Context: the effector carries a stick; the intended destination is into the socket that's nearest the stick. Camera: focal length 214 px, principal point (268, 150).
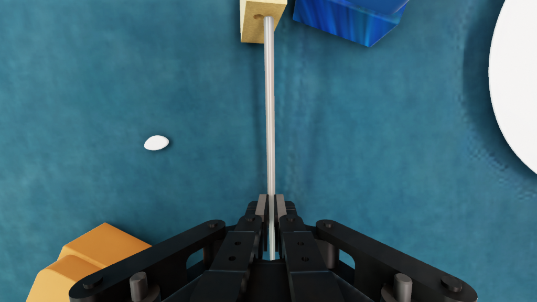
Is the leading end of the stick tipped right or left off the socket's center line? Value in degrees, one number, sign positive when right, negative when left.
-1
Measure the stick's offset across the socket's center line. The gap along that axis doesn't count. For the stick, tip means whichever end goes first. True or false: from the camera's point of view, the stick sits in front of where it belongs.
True
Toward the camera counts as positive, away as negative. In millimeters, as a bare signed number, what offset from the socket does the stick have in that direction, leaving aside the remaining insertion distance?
4.2
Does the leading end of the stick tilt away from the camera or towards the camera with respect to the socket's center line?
towards
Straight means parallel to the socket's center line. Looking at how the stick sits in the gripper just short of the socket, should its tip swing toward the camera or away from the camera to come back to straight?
Its tip should swing 8° away from the camera.
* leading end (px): (268, 17)
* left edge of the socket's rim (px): (253, 17)
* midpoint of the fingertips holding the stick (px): (271, 211)
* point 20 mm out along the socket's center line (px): (259, 52)
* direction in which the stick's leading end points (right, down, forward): [-0.02, -0.97, -0.25]
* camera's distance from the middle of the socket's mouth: 15.1 cm
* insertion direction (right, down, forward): [-0.01, -0.99, -0.12]
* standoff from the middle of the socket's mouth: 0.20 cm
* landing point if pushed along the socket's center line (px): (268, 13)
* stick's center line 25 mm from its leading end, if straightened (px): (269, 61)
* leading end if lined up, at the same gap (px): (258, 20)
